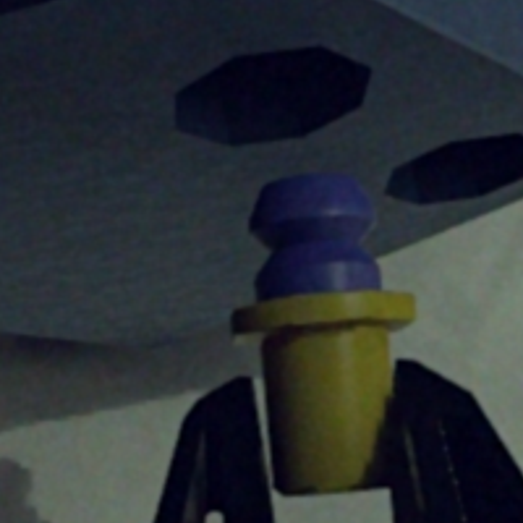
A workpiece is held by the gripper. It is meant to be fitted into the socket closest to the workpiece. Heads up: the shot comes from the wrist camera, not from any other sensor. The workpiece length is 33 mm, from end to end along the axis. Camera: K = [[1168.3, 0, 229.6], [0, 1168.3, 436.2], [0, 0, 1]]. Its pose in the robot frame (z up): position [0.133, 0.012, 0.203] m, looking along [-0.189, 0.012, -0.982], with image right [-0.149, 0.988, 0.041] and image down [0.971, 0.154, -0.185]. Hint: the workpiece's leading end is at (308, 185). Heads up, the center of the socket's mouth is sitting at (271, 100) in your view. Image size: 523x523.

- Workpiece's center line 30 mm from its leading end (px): (333, 464)
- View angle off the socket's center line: 64 degrees
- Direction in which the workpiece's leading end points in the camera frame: [-0.09, -1.00, 0.03]
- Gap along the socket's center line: 7.2 mm
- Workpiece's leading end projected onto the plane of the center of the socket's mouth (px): (298, 122)
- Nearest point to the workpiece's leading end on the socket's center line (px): (282, 165)
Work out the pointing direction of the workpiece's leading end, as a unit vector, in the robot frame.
[-0.96, -0.24, 0.15]
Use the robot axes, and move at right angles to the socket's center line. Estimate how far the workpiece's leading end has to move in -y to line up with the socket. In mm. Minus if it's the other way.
+3.3
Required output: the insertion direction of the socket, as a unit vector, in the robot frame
[-0.96, -0.29, 0.00]
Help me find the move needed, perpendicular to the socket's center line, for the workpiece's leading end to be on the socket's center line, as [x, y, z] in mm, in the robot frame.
[1.0, -3.3, 6.1]
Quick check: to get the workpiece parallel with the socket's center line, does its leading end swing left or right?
Left
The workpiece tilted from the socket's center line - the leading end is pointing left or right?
Right
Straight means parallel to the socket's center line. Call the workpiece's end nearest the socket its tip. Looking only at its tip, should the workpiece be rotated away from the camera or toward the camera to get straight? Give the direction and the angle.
Away from the camera, 8°
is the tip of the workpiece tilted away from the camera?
no
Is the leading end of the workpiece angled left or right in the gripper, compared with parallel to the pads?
Left
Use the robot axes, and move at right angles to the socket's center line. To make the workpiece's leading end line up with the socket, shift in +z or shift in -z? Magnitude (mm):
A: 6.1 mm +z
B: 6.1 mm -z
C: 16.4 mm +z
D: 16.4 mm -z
A
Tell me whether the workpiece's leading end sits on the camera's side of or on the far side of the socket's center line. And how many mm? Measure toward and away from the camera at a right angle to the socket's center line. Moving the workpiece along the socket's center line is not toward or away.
Far side, 6.6 mm
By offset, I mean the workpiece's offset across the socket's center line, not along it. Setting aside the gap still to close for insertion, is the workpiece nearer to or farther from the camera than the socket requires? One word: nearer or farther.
farther
